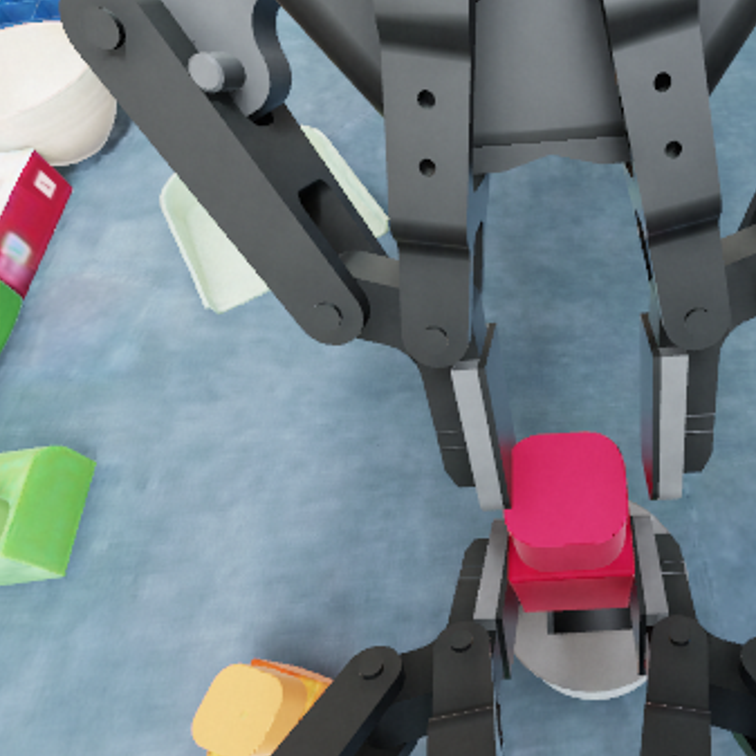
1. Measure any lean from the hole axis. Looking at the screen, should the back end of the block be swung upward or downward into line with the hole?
downward
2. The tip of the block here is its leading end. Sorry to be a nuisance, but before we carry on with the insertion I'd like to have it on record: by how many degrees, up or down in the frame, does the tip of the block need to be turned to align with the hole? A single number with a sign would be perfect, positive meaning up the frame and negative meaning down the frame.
+1.8°
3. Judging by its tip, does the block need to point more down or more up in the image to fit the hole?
up
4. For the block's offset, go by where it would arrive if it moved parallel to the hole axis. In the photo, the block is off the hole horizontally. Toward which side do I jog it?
The right side
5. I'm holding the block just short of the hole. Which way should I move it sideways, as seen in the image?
Right.
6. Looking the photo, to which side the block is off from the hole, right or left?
Left
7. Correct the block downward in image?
No
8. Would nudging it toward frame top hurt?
No
